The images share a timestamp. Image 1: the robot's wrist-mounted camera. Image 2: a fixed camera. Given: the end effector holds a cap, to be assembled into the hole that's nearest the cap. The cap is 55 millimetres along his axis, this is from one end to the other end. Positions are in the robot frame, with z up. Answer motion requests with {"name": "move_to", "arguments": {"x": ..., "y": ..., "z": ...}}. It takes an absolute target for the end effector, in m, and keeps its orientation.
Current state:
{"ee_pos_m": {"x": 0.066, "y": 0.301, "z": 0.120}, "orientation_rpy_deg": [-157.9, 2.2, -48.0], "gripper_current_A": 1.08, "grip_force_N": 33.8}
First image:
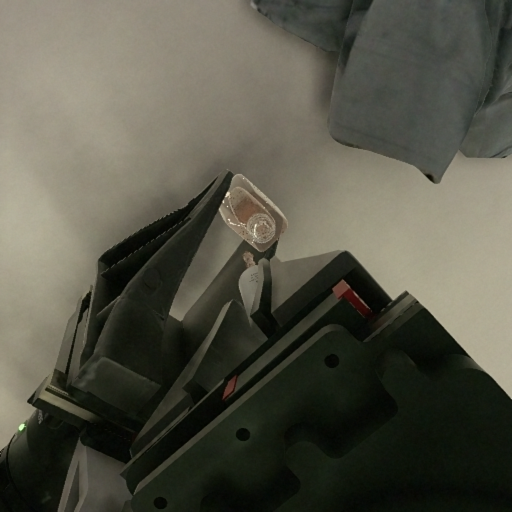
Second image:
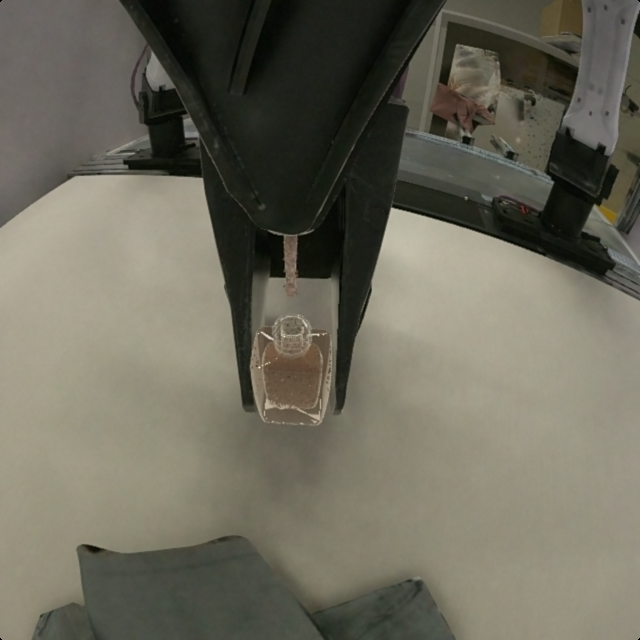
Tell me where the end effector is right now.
{"x": 0.066, "y": 0.301, "z": 0.120}
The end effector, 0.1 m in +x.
{"name": "move_to", "arguments": {"x": 0.166, "y": 0.301, "z": 0.120}}
